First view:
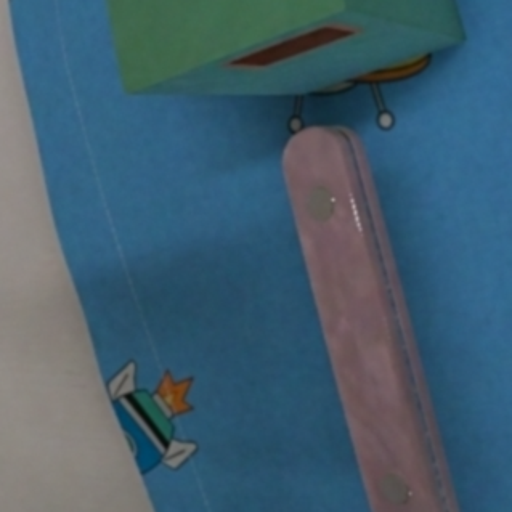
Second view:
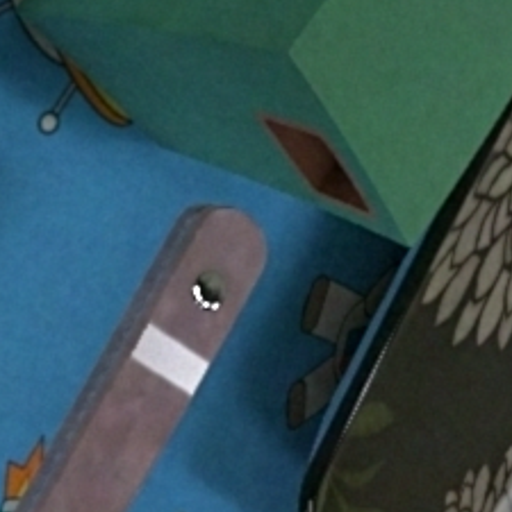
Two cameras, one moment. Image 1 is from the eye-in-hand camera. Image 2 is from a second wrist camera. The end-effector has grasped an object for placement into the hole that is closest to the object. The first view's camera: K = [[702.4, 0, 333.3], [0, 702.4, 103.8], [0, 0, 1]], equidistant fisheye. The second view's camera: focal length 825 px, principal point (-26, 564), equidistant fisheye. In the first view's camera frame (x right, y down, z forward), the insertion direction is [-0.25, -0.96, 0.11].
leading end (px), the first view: (315, 128)
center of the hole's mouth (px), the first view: (292, 47)
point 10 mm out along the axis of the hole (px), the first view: (308, 111)
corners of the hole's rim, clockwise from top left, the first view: (226, 63), (324, 26), (357, 32), (265, 66)
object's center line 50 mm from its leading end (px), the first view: (395, 437)
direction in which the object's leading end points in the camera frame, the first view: [-0.25, -0.94, 0.23]
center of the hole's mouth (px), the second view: (318, 166)
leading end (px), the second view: (236, 213)
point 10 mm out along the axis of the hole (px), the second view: (279, 221)
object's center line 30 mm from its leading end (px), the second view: (133, 401)
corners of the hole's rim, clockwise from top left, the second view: (260, 117), (323, 137), (372, 214), (314, 190)
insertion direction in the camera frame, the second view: [0.56, -0.78, -0.29]
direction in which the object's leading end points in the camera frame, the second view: [0.47, -0.85, -0.25]
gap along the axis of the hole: 12 mm
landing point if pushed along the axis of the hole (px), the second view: (284, 147)
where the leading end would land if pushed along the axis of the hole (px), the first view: (296, 54)
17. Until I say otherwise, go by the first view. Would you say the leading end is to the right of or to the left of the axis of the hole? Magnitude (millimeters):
0 mm
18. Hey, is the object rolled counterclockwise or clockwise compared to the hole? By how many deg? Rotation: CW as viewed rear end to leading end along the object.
counterclockwise, 13°
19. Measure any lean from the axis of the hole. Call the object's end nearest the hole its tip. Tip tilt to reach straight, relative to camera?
7° toward the camera.
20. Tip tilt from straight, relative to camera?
7° away from the camera.
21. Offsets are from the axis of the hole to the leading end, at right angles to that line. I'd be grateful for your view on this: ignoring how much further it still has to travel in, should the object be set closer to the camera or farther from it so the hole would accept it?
closer
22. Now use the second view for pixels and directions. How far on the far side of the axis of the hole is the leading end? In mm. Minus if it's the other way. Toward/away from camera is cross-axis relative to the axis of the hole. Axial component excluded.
+2
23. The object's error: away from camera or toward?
Away from the camera.
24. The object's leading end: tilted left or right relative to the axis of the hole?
left
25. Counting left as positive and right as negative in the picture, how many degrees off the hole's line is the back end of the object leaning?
-7°
